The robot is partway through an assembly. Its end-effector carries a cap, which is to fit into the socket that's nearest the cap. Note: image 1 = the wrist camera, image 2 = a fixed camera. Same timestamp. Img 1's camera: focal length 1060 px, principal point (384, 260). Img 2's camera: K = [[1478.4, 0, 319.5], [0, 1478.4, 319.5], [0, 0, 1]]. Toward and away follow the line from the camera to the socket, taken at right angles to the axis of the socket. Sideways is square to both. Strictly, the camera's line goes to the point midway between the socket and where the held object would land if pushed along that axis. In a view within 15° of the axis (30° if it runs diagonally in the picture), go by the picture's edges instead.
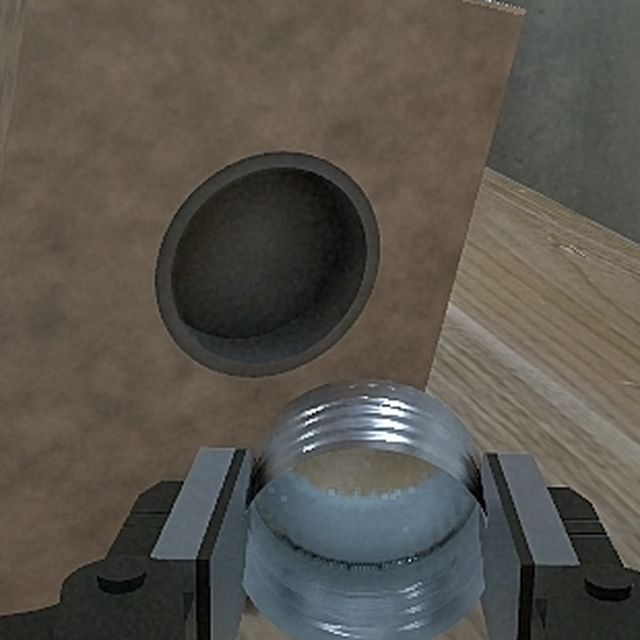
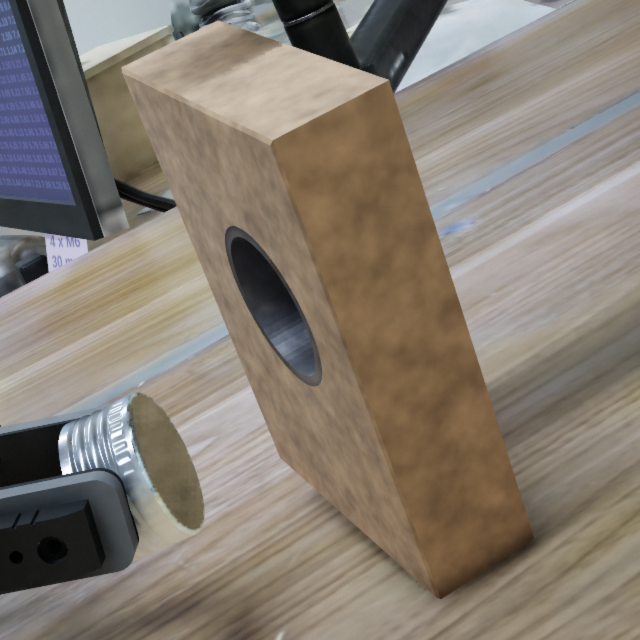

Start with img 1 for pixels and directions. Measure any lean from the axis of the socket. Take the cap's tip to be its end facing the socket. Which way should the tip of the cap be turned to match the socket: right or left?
Left
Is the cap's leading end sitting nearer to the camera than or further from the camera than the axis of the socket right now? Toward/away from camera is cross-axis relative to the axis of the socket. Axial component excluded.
further
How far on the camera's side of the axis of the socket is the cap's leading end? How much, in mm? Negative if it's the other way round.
-15.7
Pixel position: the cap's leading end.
(365, 475)
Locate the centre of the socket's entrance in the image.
(273, 268)
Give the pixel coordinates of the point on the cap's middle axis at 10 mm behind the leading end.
(365, 517)
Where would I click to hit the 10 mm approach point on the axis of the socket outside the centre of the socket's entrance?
(295, 289)
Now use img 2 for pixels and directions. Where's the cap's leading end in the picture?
(169, 461)
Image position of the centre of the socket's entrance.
(272, 307)
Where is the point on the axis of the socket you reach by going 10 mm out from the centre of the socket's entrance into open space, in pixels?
(235, 327)
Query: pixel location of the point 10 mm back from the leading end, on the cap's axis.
(131, 478)
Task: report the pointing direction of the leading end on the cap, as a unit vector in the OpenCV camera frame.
[0.90, -0.41, -0.17]
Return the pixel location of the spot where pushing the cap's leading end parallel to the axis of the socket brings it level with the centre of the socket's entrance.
(307, 381)
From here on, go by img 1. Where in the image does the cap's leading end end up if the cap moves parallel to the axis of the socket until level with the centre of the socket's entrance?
(273, 370)
